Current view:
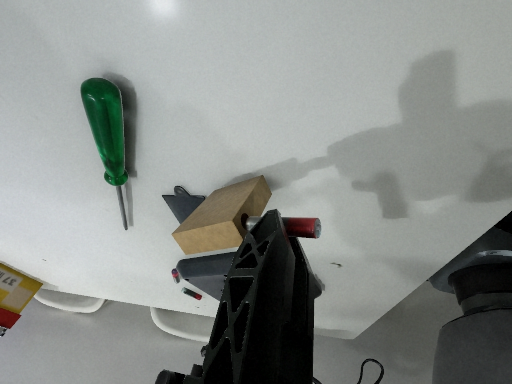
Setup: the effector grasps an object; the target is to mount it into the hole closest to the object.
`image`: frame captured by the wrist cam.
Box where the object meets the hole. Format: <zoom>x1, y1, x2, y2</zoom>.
<zoom>200, 180, 300, 280</zoom>
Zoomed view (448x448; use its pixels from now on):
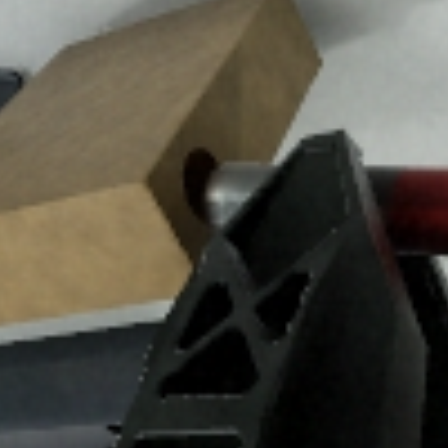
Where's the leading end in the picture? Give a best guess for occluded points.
(223, 201)
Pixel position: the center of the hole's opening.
(205, 185)
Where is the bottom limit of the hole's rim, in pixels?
(212, 224)
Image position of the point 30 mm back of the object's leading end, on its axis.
(420, 210)
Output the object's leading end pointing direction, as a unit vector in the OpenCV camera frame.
[-0.79, 0.06, 0.61]
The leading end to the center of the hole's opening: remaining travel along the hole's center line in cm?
0.4 cm
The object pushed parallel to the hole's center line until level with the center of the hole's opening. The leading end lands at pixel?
(198, 206)
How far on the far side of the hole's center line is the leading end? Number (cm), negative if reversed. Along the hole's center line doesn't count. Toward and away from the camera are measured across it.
-0.3
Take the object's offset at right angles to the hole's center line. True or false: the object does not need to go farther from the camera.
False
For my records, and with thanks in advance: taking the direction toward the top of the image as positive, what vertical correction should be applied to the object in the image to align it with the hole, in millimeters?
+3 mm
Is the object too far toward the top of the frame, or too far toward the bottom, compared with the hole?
Too far toward the bottom
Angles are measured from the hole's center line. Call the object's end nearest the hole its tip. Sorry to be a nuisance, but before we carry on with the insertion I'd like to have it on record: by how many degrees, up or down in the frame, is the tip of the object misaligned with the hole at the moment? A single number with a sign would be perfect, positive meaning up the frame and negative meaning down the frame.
+11°
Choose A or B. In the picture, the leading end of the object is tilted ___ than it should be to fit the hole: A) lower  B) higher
B
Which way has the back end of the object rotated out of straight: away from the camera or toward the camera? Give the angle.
Toward the camera, 10°
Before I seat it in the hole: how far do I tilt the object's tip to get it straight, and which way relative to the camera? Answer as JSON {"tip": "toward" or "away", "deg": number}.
{"tip": "toward", "deg": 10}
